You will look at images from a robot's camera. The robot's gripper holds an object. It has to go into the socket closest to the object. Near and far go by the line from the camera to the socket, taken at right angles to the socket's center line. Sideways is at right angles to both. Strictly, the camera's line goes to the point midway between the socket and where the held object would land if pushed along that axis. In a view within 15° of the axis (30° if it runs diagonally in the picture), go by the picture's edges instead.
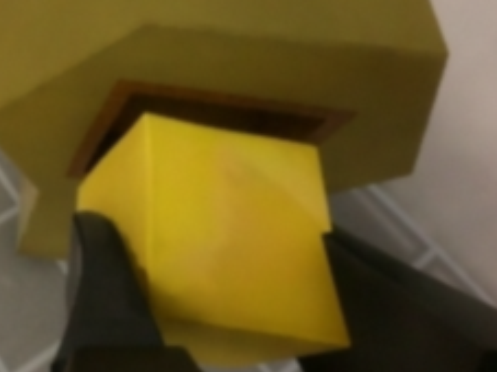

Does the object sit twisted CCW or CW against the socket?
It sits twisted 7° CW.
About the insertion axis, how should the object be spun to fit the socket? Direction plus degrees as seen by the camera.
CCW 7°
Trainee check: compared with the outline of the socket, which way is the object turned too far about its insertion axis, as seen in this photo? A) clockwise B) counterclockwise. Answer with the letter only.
A
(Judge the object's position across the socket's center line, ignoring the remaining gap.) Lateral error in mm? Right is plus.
-1.6 mm
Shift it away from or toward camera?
Away
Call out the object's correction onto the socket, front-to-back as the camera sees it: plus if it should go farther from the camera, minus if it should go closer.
+8.4 mm
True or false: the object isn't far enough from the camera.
True
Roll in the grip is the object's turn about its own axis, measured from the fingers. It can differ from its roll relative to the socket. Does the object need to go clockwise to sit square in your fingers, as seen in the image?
No
